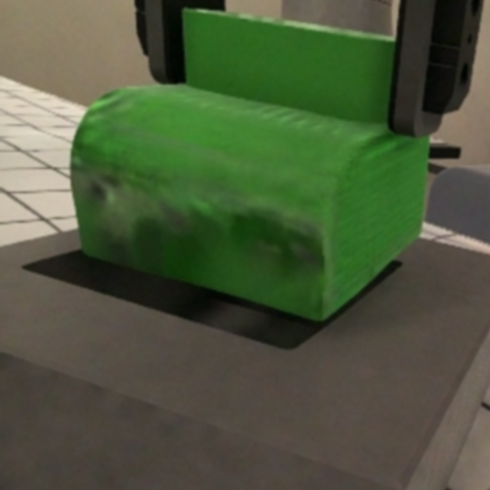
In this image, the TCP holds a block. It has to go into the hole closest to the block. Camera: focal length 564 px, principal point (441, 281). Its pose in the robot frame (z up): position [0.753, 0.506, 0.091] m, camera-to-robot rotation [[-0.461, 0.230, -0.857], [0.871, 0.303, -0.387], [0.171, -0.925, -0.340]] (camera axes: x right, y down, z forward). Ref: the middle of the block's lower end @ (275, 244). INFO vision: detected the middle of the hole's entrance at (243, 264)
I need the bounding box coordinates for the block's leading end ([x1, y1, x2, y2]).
[79, 193, 424, 326]
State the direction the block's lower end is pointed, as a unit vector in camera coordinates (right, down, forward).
[-0.13, 0.90, 0.42]
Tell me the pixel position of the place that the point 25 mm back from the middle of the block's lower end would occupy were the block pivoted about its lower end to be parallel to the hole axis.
(282, 152)
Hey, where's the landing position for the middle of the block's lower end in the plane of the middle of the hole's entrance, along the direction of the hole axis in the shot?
(274, 260)
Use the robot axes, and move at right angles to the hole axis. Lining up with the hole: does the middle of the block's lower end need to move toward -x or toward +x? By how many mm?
9 mm +x
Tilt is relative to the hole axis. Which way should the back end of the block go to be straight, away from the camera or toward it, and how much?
Away from the camera, 4 degrees.
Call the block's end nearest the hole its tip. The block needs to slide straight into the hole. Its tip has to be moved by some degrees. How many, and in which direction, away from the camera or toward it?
4 degrees, toward the camera.
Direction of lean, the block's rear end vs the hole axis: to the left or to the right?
left
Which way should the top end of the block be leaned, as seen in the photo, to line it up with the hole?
Right
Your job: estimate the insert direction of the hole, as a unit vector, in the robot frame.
[0.00, 0.00, -1.00]
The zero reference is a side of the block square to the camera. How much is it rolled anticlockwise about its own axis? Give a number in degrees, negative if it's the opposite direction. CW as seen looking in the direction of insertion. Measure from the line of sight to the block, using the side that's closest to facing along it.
-32
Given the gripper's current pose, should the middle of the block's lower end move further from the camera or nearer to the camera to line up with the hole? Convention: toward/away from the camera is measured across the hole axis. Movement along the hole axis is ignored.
nearer
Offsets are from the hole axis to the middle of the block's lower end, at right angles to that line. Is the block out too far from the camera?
Yes
